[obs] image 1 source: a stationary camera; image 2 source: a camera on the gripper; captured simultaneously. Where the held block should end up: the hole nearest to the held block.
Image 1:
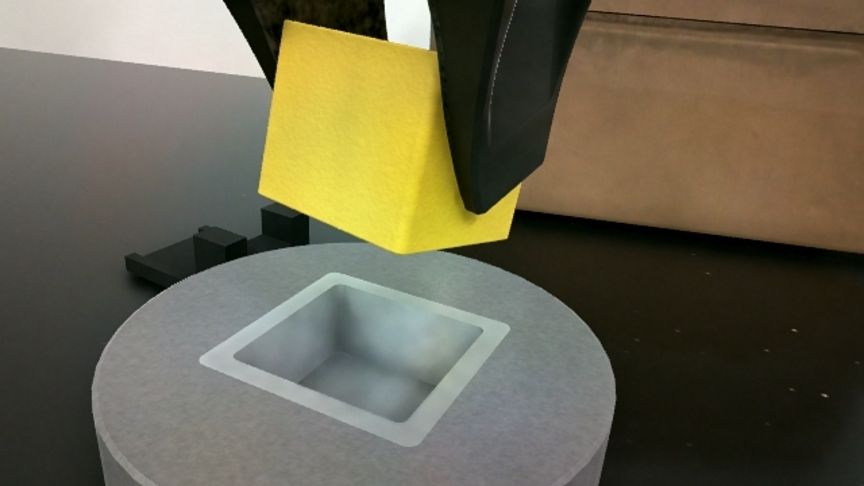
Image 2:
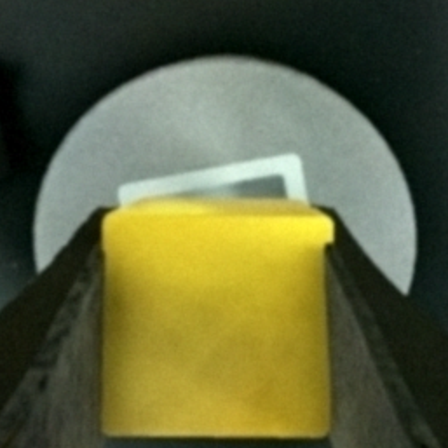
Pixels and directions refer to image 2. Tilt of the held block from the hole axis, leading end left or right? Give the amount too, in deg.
0°

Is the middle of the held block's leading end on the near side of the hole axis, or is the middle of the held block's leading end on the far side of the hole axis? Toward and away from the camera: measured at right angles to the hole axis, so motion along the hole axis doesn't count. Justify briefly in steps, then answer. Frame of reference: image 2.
Image 2: leading end at (221, 279), hole at (224, 252)
Image 1: leading end at (386, 216), hole at (364, 342)
Let g be the gap along the axis, d the offset away from image 2's camera, and s the offset to the right in image 2
s ≈ -0.1 mm
In image 2 it looks 5.6 mm out along the axis: 0.38 g + 0.92 d = 5.6
In image 1 it looks 23.5 mm out along the axis: 0.84 g - 0.36 d - 0.4 s = 23.5
Solving: g = 25.9 mm, d = -4.6 mm
Final answer: near side

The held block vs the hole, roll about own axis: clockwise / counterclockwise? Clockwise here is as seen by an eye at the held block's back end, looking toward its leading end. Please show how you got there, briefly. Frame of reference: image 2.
Across its leading end, its midline runs from (136, 278) to (305, 280)
Matched to the hole, that would run from (137, 296) to (304, 263)
So it's rolled about 12° clockwise
Final answer: clockwise

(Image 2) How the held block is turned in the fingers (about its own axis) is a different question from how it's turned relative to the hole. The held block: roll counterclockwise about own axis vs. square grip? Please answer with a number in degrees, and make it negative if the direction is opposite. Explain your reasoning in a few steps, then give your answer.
Across its leading end, its midline runs from (136, 278) to (305, 280)
Square in the fingers, that would run from (136, 280) to (305, 279)
So it's rolled about 1° clockwise
Final answer: -1

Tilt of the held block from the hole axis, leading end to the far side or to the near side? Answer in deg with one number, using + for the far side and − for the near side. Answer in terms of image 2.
12

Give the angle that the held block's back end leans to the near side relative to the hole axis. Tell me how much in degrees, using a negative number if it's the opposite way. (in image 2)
12

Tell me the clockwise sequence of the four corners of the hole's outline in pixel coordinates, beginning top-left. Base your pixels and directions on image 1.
(228, 357), (337, 282), (486, 328), (402, 425)

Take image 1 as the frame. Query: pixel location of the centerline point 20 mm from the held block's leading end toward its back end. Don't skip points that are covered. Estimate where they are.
(407, 111)

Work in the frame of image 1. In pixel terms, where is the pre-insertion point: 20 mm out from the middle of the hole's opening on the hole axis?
(367, 251)

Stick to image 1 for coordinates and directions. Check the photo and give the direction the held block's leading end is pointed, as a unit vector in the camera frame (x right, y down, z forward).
[-0.21, 0.94, 0.25]

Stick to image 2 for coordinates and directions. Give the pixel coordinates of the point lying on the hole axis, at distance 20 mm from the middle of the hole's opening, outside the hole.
(220, 287)

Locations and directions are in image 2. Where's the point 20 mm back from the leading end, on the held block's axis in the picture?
(218, 305)

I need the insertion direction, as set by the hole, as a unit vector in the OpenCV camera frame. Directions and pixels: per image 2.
[0.01, -0.21, 0.98]

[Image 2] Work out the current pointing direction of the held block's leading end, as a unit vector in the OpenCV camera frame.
[-0.02, 0.00, 1.00]

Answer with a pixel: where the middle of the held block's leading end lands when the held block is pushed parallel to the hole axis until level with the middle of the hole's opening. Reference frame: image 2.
(225, 235)

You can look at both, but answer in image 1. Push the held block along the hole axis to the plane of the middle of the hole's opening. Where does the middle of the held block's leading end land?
(381, 334)

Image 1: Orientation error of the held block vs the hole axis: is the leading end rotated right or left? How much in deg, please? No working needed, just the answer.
left, 9°
